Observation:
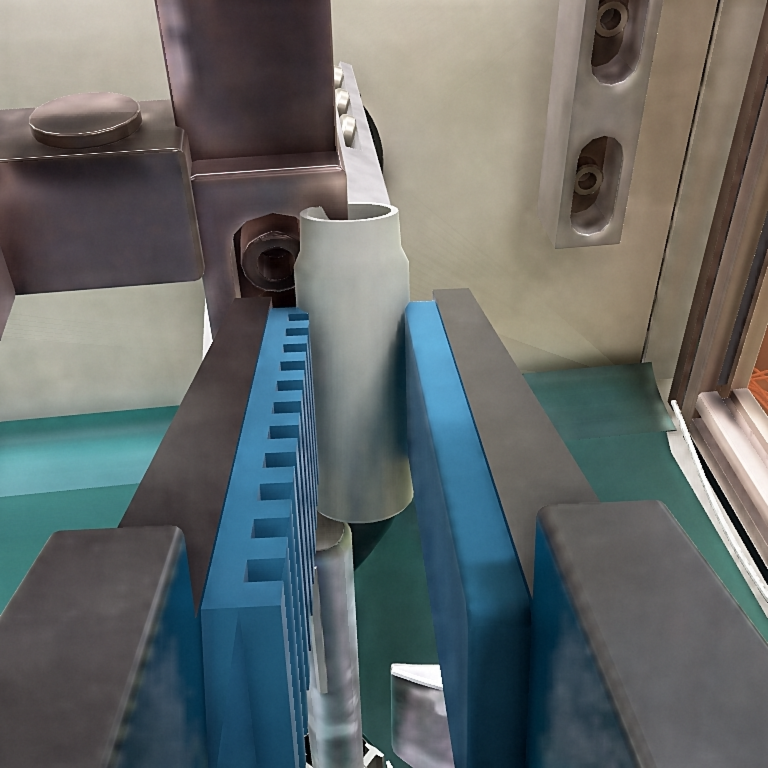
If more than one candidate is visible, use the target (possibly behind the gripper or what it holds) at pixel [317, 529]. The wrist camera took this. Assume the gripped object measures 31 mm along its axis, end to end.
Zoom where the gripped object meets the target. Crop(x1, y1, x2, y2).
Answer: crop(220, 210, 660, 650)
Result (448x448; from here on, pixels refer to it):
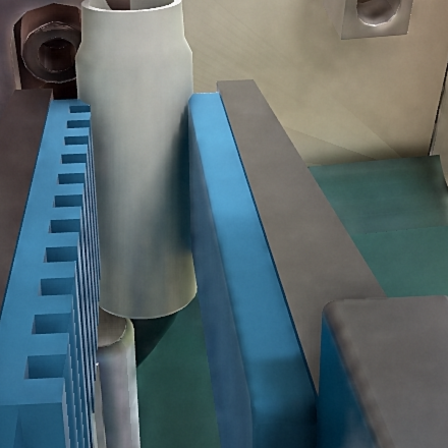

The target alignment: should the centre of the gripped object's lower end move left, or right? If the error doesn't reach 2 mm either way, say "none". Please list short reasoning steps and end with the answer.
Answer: Lower end at x=144, y=293, target at x=99, y=325
Gap along the axis ≈ 4.2 mm
Pushed straight on, it lands at x=145, y=320
Its miss has a component of 46.7 px right
Scale that way ≈ 9.37 px/mm
Offset = 46.7 / 9.37 = 5.0 mm
Answer: left

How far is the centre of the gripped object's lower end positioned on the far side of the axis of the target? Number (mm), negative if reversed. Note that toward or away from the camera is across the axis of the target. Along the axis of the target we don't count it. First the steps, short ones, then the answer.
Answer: Lower end at x=144, y=293, target at x=99, y=325
Gap along the axis ≈ 4.2 mm
Pushed straight on, it lands at x=145, y=320
Its miss has a component of 1.0 px farther from the camera
Scale that way ≈ 7.08 px/mm
Offset = 1.0 / 7.08 = 0.1 mm
Answer: 0.1

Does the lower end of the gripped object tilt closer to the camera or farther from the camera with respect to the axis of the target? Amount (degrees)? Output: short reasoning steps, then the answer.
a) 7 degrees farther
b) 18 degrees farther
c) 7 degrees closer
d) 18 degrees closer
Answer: If it were straight, the gripped object would be seen about 43° from end-on
It's seen about 61° from end-on
Its top leans 61 - 43 = 18° farther from the camera, so its lower end points closer to the camera
Answer: d
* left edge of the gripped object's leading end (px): x=91, y=297
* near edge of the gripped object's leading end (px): x=147, y=321
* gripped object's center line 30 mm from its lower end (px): x=131, y=7
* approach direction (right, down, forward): [0.01, 0.77, 0.64]
